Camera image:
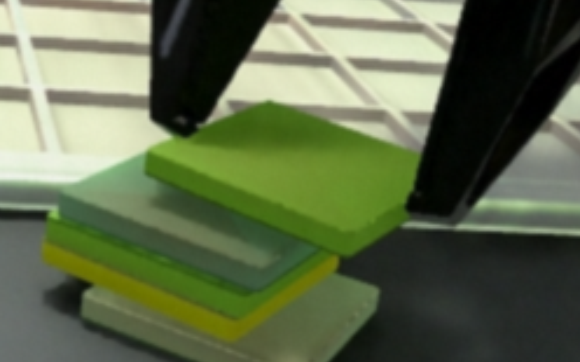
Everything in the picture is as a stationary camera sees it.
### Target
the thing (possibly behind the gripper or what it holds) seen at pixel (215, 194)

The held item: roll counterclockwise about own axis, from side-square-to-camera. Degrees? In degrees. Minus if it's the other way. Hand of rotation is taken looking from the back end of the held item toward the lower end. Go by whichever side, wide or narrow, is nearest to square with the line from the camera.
-27

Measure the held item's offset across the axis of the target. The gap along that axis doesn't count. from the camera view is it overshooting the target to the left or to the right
to the right

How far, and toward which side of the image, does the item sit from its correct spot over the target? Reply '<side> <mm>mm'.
right 10mm

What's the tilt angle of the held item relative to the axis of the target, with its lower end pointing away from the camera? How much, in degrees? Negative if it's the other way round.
2

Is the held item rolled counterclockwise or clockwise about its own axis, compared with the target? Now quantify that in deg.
4° clockwise

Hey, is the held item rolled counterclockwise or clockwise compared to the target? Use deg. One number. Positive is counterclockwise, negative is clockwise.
-4
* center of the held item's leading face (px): (300, 183)
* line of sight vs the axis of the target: 68°
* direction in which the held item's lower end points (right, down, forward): [-0.10, 0.93, 0.36]
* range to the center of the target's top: 15.2 cm

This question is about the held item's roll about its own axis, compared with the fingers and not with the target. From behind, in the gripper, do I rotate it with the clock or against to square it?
against

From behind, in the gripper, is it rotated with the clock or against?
with
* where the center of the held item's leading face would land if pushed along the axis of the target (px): (296, 206)
